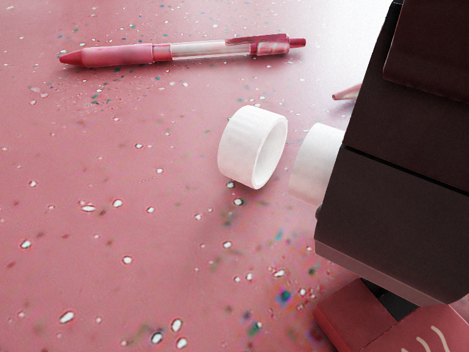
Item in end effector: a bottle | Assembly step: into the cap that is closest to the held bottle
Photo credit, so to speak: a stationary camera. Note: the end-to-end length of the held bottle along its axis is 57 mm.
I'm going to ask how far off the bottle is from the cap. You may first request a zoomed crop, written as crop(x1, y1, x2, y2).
crop(180, 60, 350, 230)
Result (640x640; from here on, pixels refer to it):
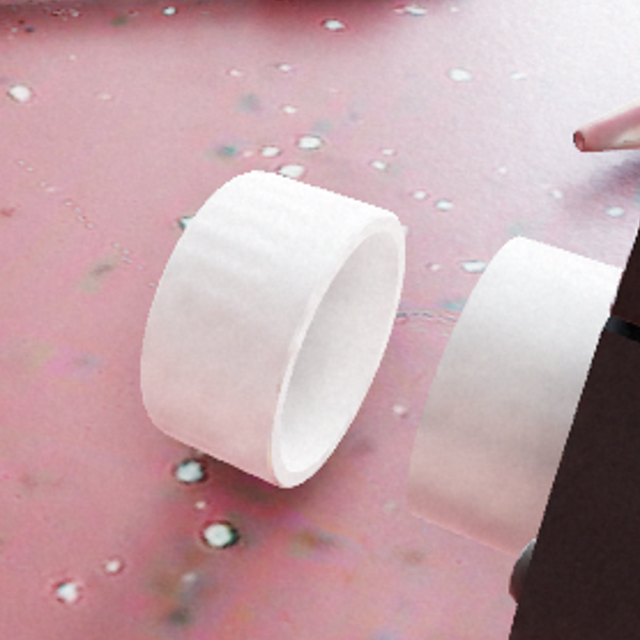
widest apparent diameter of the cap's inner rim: 258 px
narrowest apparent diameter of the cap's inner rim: 75 px

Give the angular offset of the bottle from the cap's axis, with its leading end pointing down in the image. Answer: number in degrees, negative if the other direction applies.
+1
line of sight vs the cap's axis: 73 degrees
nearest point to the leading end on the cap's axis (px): (490, 412)

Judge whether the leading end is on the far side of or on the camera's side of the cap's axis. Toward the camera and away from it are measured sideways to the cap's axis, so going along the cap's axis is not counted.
camera's side

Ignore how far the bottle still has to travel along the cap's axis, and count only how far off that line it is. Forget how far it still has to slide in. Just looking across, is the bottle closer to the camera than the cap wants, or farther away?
closer
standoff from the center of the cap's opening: 16.5 mm
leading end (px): (469, 378)
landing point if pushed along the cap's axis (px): (305, 314)
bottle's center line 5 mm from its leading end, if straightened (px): (522, 399)
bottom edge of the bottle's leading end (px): (415, 515)
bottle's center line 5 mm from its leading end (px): (523, 398)
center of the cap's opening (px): (341, 353)
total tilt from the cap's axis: 1 degree
